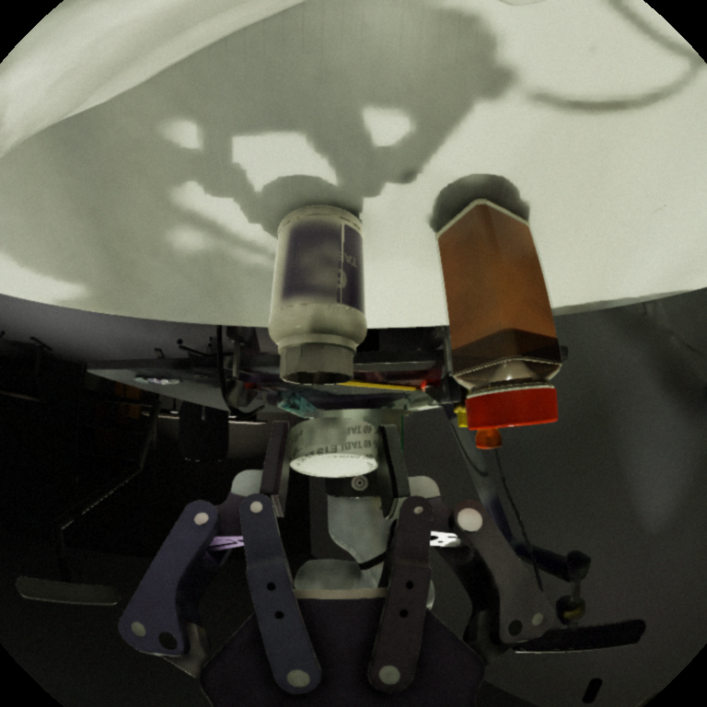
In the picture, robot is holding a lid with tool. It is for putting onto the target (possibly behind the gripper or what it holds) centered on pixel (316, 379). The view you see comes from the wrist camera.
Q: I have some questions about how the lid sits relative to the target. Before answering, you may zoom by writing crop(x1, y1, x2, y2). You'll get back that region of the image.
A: crop(250, 320, 430, 500)
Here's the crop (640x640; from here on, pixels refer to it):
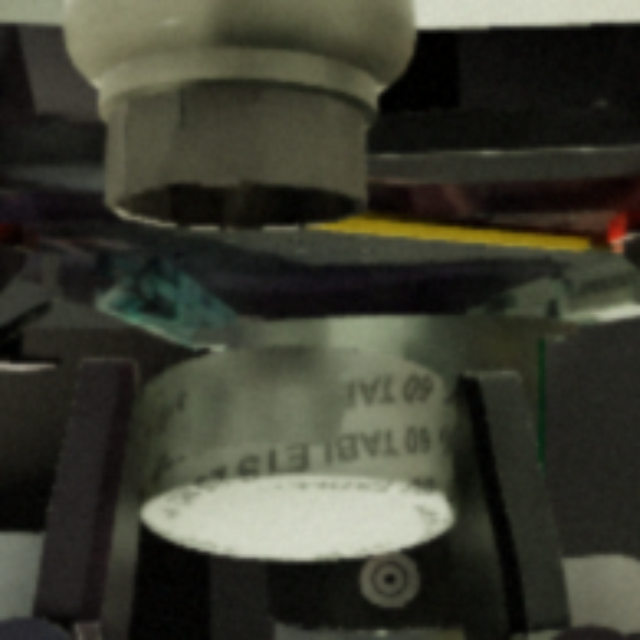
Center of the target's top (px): (236, 210)
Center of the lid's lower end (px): (298, 409)
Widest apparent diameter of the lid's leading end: 314 px
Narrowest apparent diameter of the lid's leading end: 114 px
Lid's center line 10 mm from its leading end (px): (298, 485)
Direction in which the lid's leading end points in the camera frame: [-0.03, -0.81, 0.59]
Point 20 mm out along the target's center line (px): (236, 367)
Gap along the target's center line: 25 mm
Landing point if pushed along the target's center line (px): (297, 211)
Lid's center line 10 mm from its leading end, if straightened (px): (299, 488)
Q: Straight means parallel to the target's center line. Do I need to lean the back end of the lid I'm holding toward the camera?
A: No.
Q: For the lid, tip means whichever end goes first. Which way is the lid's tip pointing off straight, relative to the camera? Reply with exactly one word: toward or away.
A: away
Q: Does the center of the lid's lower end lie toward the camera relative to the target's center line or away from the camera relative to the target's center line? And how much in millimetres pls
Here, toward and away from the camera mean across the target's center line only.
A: Hard to tell from this view: probably between 3 mm toward and 8 mm away. A closer look or another angle would help.
